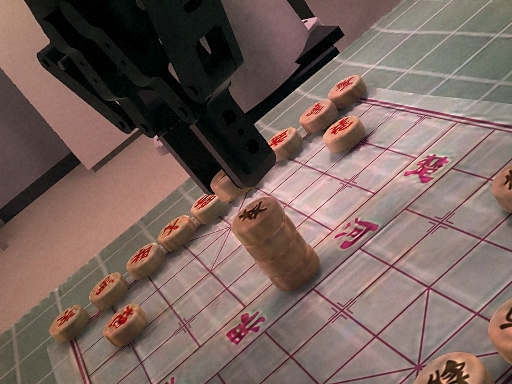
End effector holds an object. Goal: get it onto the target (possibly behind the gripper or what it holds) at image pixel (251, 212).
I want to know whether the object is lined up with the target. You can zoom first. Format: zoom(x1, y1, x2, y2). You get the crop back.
zoom(210, 150, 330, 270)
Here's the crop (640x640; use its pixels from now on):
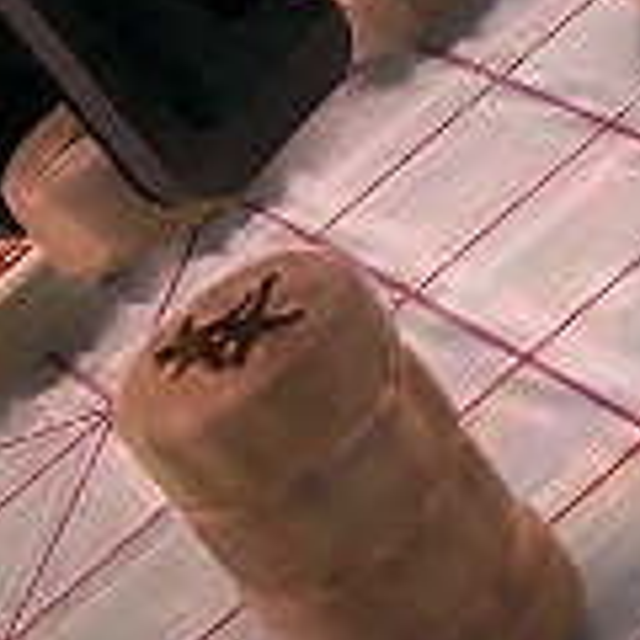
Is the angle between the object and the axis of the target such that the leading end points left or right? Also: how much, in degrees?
right, 2°
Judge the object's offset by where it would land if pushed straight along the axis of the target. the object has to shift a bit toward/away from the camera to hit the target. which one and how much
away, 2.5 mm
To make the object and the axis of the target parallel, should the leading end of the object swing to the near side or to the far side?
far side
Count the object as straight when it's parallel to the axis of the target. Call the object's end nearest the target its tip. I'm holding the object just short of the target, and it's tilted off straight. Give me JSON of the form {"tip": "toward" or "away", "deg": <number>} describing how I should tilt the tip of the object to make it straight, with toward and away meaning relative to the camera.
{"tip": "away", "deg": 5}
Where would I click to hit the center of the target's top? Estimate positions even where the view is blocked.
(223, 334)
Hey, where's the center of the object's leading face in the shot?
(183, 187)
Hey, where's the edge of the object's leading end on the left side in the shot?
(69, 280)
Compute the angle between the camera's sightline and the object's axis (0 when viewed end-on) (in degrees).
75°
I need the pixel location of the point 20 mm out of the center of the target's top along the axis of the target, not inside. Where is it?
(89, 162)
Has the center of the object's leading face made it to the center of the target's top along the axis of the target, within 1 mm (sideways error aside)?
no
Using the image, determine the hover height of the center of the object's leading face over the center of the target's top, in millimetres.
13.9 mm
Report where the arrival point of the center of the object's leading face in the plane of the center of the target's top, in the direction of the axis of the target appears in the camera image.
(276, 308)
